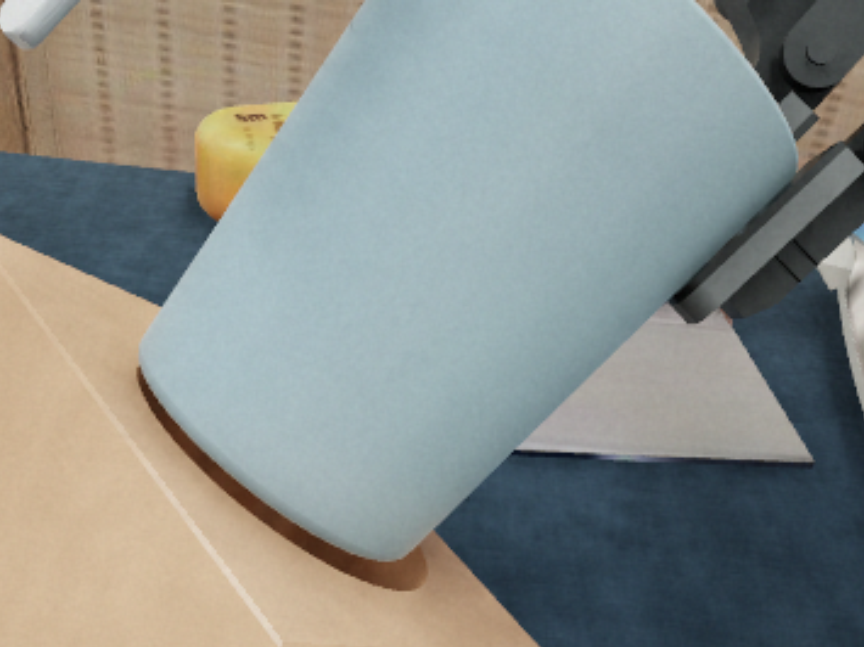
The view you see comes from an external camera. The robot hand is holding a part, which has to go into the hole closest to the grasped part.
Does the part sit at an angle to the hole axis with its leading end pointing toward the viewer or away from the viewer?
Toward
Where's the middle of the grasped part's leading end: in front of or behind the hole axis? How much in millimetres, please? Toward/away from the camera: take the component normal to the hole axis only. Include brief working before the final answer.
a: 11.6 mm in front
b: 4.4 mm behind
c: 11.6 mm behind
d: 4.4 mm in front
Leading end at [274, 453], hole at [290, 468]
Gap along the axis ≈ 1.7 mm
Pushed straight in, it lands at [268, 459]
Its miss has a component of 6.3 px toward the viewer
Scale that way ≈ 1.44 px/mm
Offset = 6.3 / 1.44 = 4.4 mm
Answer: d
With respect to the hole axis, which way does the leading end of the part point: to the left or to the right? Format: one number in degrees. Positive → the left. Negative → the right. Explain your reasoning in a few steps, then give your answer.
Leading end at [274, 453]
50 mm back along its center line: [438, 254]
If it were straight, that would be at [435, 251]
The difference has a component of 4.5 px to the right
At about 5.38 px/mm, that's 4.5 / 5.38 = 0.8 mm
Its back end leans asin(0.8 / 50) = 1° that way, so its leading end points to the left
Answer: +1
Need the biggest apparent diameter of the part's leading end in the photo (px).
336 px
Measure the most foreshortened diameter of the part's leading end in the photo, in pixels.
84 px
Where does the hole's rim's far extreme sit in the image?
[315, 433]
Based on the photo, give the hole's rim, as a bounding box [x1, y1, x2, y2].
[137, 354, 426, 590]
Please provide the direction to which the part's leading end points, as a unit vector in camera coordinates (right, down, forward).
[-0.65, 0.75, 0.16]
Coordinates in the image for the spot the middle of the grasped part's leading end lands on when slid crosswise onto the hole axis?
[295, 461]
